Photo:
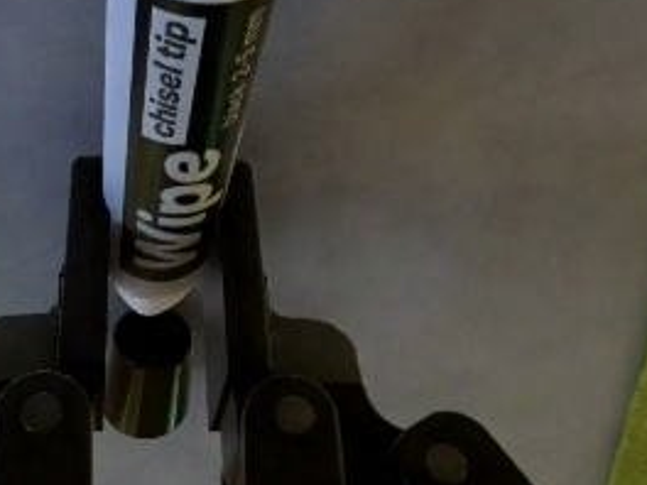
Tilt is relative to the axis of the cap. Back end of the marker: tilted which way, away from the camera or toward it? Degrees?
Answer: Toward the camera, 16.9°
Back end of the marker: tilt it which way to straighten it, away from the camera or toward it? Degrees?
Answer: Away from the camera, 16.9°
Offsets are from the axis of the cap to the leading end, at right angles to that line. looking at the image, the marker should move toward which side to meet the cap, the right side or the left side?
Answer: the right side
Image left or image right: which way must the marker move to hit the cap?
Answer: Image right
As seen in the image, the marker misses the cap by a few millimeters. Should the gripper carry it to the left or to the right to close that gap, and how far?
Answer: To the right, 1.8 mm
